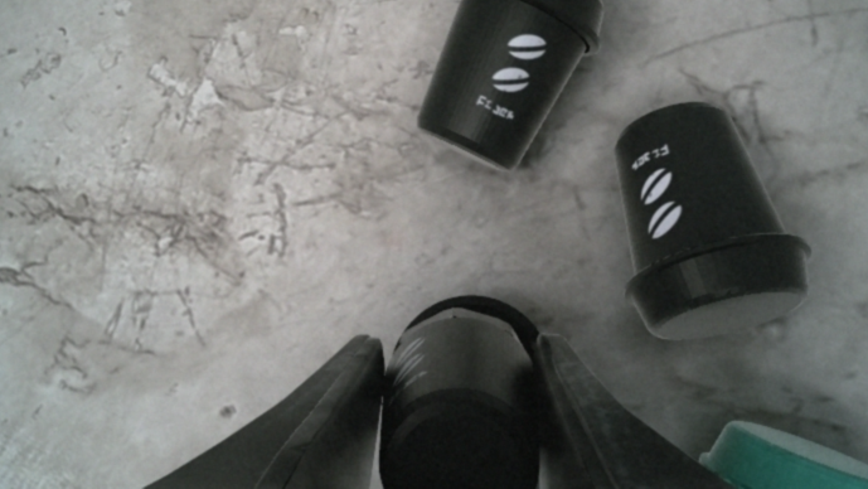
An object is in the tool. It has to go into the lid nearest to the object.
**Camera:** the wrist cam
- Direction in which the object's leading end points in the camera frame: [0.03, -0.15, 0.99]
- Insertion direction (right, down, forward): [0.20, 0.24, 0.95]
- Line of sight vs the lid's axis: 10°
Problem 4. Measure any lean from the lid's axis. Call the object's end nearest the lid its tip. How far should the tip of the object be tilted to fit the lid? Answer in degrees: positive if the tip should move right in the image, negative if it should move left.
+9°
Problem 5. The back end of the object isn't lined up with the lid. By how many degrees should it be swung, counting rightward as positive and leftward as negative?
-9°
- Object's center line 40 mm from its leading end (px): (458, 468)
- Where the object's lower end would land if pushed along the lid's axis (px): (466, 379)
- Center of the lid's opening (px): (469, 378)
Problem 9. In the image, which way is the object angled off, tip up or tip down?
Tip up
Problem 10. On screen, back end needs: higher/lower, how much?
Higher, 23°
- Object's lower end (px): (461, 377)
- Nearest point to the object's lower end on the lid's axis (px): (464, 377)
